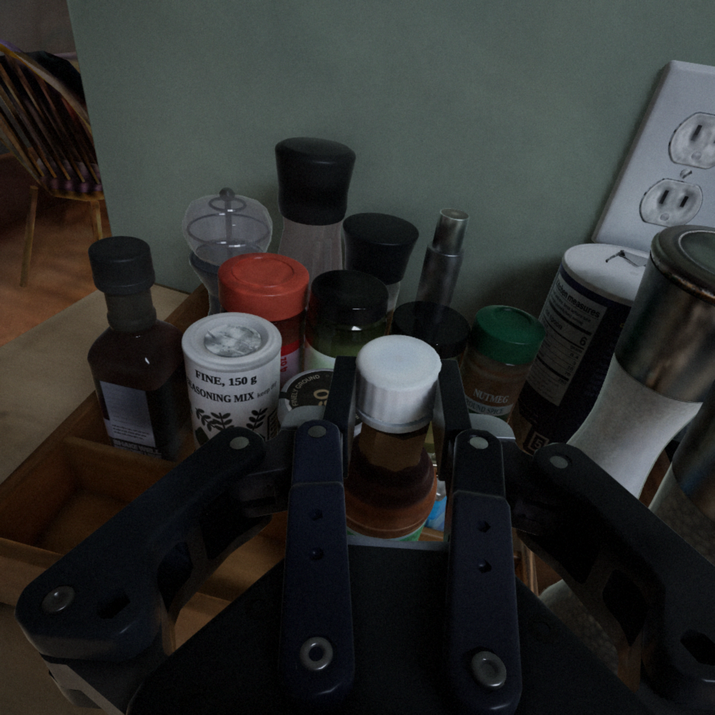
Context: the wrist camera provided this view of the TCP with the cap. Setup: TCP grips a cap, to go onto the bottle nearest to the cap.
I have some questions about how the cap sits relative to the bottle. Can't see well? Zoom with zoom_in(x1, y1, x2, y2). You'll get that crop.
zoom_in(320, 300, 470, 450)
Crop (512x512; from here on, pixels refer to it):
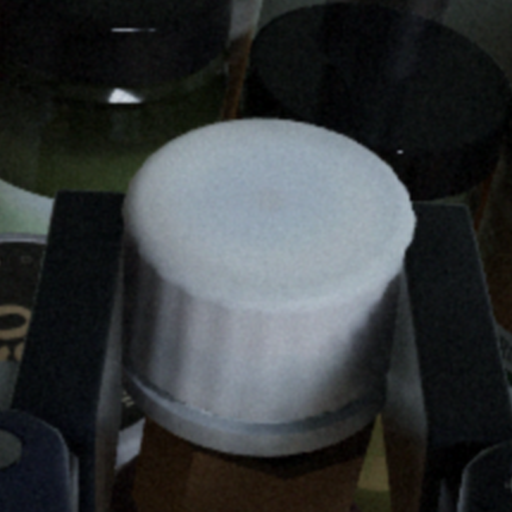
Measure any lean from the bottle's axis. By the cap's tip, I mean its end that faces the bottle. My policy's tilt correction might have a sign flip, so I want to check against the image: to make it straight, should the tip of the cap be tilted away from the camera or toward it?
The tip should be tilted toward the camera.
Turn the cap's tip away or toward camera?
toward
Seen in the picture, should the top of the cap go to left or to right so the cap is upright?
right
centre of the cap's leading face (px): (256, 345)
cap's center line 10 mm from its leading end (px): (262, 273)
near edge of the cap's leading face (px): (231, 455)
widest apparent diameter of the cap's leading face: 294 px
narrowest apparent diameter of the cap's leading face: 210 px
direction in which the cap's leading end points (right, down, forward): [-0.01, 0.76, 0.65]
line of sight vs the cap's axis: 45°
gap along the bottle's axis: 0.0058 m
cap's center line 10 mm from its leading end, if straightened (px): (272, 270)
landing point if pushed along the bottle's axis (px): (247, 386)
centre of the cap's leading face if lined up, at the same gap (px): (277, 349)
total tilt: 7°
